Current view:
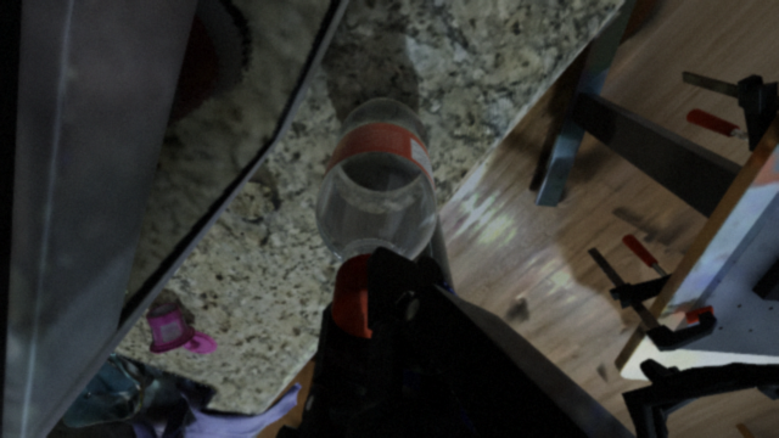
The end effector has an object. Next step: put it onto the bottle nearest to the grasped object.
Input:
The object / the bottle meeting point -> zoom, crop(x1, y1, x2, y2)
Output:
crop(300, 200, 450, 350)
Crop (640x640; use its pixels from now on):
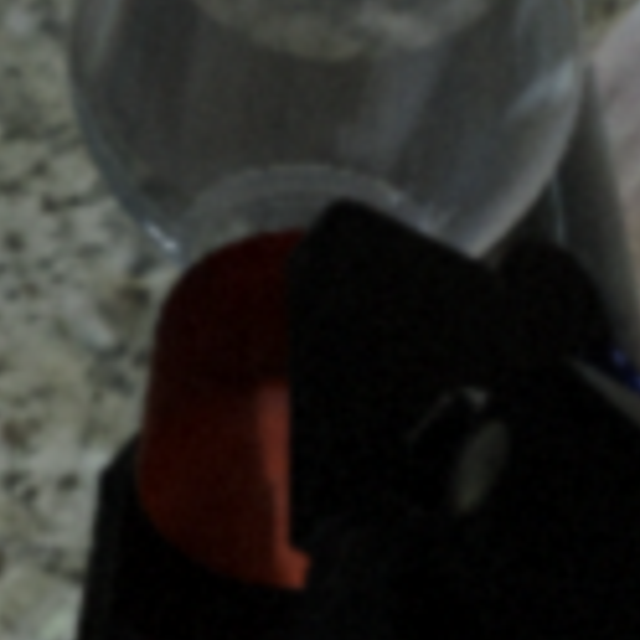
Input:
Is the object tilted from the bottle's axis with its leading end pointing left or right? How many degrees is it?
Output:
1.9° left
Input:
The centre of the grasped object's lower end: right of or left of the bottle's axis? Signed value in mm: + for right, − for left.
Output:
0.2
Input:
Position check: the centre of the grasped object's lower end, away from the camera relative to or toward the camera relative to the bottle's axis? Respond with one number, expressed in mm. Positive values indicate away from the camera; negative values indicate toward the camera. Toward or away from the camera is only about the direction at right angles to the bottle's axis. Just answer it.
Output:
-2.1
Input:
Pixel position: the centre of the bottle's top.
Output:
(304, 297)
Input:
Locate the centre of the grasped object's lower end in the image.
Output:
(302, 343)
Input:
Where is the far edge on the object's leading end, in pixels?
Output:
(291, 446)
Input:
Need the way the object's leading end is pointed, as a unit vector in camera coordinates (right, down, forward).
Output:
[-0.01, -0.55, 0.84]
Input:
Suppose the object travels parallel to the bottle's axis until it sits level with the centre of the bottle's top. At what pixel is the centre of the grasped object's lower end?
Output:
(307, 283)
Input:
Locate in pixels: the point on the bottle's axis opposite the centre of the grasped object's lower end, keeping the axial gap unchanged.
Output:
(298, 358)
